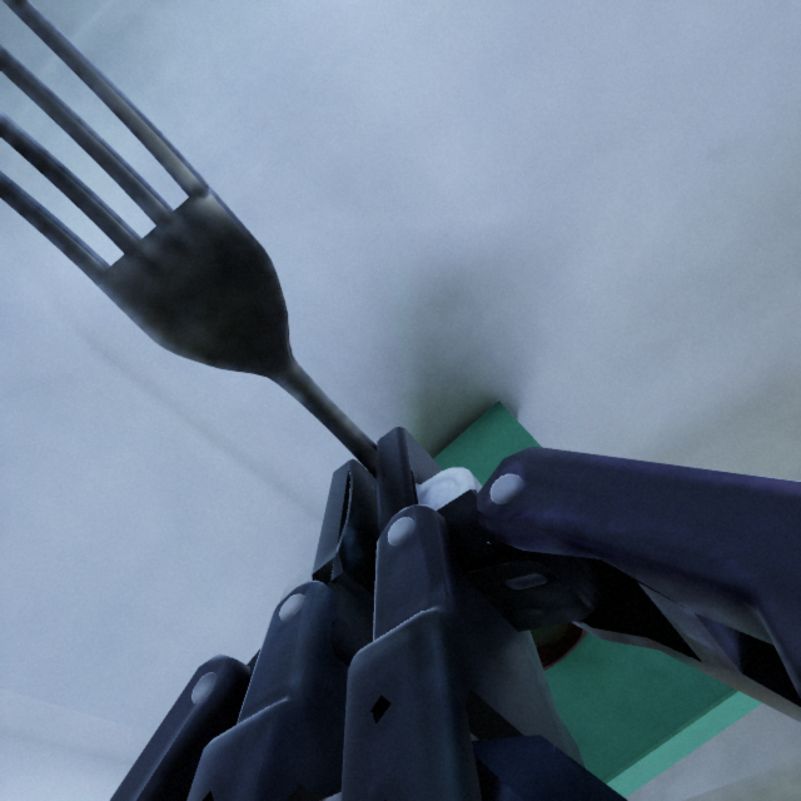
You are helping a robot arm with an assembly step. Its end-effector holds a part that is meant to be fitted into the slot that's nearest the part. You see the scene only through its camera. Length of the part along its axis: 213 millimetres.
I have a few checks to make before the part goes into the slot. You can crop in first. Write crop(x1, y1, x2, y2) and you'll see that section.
crop(530, 590, 690, 750)
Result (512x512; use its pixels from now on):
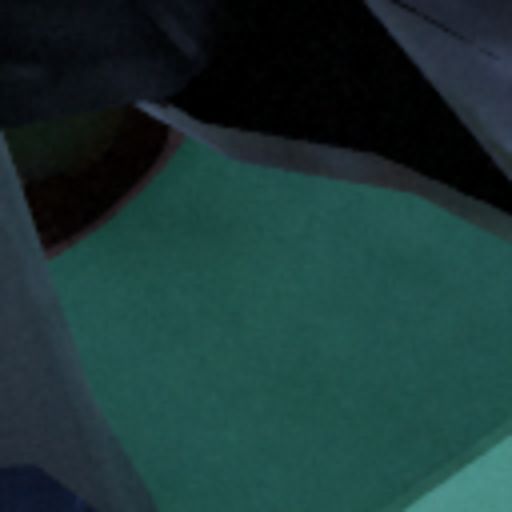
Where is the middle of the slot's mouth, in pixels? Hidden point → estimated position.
[79, 186]
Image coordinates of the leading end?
[93, 158]
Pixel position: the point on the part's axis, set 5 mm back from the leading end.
[72, 137]
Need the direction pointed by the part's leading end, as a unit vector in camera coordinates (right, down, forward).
[0.60, 0.66, 0.45]
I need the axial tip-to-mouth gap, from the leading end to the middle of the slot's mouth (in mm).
1
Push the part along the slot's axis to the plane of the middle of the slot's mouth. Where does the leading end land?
[97, 160]
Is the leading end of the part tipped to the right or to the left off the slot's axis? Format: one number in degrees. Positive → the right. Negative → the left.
-2
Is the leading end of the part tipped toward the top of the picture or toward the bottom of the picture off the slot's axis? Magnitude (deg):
7° down
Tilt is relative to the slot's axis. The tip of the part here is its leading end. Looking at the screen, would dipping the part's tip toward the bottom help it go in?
No
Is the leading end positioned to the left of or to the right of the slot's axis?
right
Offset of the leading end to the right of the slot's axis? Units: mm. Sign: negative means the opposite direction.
3
